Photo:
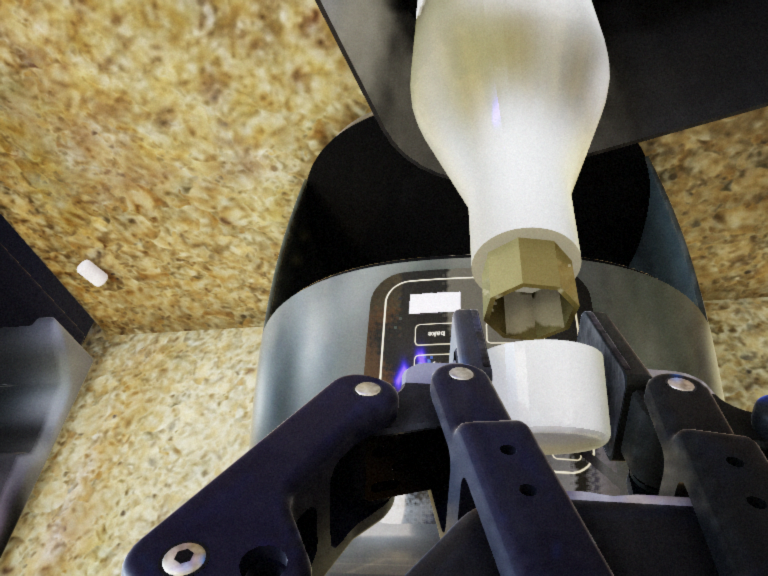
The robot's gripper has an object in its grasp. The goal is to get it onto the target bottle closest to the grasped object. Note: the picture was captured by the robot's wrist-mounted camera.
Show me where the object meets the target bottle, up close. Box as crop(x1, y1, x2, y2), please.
crop(380, 180, 670, 470)
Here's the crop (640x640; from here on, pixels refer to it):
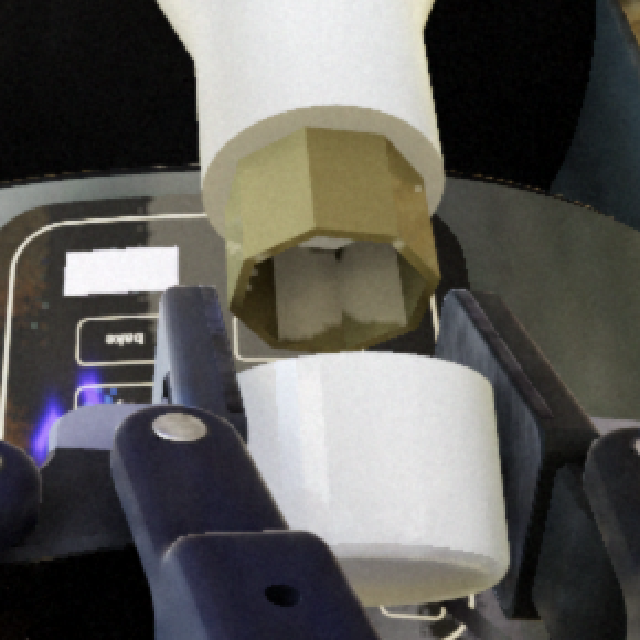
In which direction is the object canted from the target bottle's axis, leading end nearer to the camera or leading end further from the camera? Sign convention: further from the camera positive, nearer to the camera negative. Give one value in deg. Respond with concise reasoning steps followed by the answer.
Leading end at (346, 401)
10 mm back along its center line: (353, 489)
If it were straight, that would be at (355, 479)
The difference has a component of 13.0 px further from the camera
At about 4.86 px/mm, that's 13.0 / 4.86 = 2.7 mm
Its tail end leans asin(2.7 / 10) = 16° that way, so its leading end points nearer to the camera
Answer: -16
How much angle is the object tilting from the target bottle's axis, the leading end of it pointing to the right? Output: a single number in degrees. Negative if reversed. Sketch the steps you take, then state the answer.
Leading end at (346, 401)
10 mm back along its center line: (353, 489)
If it were straight, that would be at (355, 479)
The difference has a component of 2.7 px to the left
At about 9.6 px/mm, that's 2.7 / 9.6 = 0.3 mm
Its tail end leans asin(0.3 / 10) = 2° that way, so its leading end points to the right
Answer: 2
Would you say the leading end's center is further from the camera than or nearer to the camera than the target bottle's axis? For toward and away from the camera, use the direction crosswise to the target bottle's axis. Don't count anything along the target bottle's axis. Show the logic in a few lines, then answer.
Leading end at (346, 401), target bottle at (332, 294)
Gap along the axis ≈ 17.5 mm
Pushed straight on, it lands at (334, 280)
Its miss has a component of 14.2 px nearer to the camera
Scale that way ≈ 5.21 px/mm
Offset = 14.2 / 5.21 = 2.7 mm
Answer: Nearer
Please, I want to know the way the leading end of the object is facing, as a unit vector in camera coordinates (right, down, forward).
[0.04, -0.90, 0.43]
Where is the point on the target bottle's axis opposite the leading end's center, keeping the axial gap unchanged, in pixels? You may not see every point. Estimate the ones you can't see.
(345, 415)
